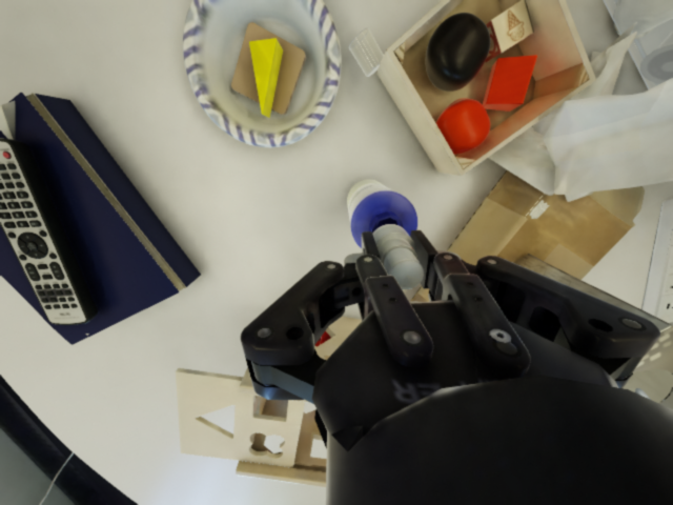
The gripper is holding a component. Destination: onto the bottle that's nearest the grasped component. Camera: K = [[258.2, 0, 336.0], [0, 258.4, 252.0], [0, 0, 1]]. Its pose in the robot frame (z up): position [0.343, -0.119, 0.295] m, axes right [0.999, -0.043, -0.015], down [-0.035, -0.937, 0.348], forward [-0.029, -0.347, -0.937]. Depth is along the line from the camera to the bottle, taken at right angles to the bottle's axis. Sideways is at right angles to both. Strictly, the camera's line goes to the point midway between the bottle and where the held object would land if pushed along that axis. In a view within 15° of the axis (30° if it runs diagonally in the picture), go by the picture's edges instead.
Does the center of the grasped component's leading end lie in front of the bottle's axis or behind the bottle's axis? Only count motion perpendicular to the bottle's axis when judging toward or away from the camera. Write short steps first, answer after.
Leading end at (389, 243), bottle at (388, 231)
Gap along the axis ≈ 5.3 mm
Pushed straight on, it lands at (387, 241)
Its miss has a component of 8.1 px away from the viewer
Scale that way ≈ 1.37 px/mm
Offset = 8.1 / 1.37 = 5.9 mm
=> behind

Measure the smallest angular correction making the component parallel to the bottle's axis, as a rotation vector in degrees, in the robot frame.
[-1, 0, 0]

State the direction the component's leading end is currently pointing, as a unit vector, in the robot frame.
[-0.01, 0.02, -1.00]

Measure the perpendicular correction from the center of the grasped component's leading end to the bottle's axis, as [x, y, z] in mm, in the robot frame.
[0.2, 7.0, 0.0]

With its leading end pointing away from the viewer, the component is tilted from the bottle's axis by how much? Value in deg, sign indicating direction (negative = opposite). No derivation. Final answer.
-1
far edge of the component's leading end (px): (398, 259)
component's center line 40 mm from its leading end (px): (402, 268)
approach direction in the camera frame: [0.01, -0.35, 0.94]
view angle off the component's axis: 22 degrees
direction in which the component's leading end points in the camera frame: [0.01, -0.36, 0.93]
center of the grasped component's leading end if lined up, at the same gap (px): (389, 233)
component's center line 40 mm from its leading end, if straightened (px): (402, 267)
